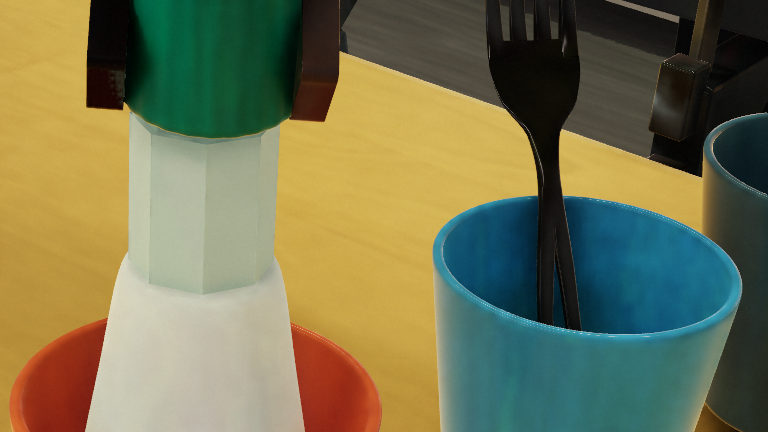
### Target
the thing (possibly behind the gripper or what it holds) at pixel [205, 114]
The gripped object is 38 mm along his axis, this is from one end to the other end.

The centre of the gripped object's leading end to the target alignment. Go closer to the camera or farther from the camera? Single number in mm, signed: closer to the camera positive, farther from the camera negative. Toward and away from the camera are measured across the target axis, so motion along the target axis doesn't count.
-5.6
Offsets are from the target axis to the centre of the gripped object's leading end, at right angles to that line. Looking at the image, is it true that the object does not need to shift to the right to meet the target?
Yes
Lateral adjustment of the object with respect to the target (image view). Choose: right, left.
Left
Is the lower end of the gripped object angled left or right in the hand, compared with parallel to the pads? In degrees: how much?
Right, 1.7°
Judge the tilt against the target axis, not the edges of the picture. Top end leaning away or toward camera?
toward
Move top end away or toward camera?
away
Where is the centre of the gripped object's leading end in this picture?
[210, 95]
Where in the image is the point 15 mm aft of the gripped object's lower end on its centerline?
[213, 25]
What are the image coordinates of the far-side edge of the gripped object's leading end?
[212, 52]
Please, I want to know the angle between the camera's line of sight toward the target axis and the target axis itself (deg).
67.2°
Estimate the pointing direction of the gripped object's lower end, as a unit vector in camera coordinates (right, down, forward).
[-0.10, 0.83, 0.55]
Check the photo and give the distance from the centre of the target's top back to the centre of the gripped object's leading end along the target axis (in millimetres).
6.1 mm
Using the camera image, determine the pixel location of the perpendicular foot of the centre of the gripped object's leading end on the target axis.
[206, 84]
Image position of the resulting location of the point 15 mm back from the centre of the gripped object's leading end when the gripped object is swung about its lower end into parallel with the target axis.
[213, 21]
